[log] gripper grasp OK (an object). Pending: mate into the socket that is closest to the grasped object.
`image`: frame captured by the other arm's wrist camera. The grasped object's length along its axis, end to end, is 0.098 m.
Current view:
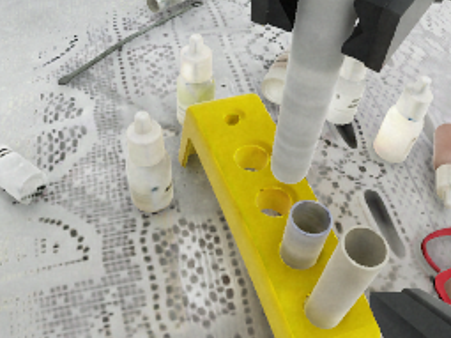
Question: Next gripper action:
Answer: Swing the object's top 4° away from the viewer, pivoting on its bottom. Move the object 2.7 mm to the left and 1.9 mm toward the viewer. Then push it straight in.
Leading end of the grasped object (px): [287, 173]
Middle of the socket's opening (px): [273, 201]
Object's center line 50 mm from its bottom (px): [308, 89]
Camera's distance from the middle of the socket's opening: 21.6 cm
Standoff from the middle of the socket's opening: 19.7 mm
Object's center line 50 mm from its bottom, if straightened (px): [311, 83]
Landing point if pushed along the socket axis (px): [280, 200]
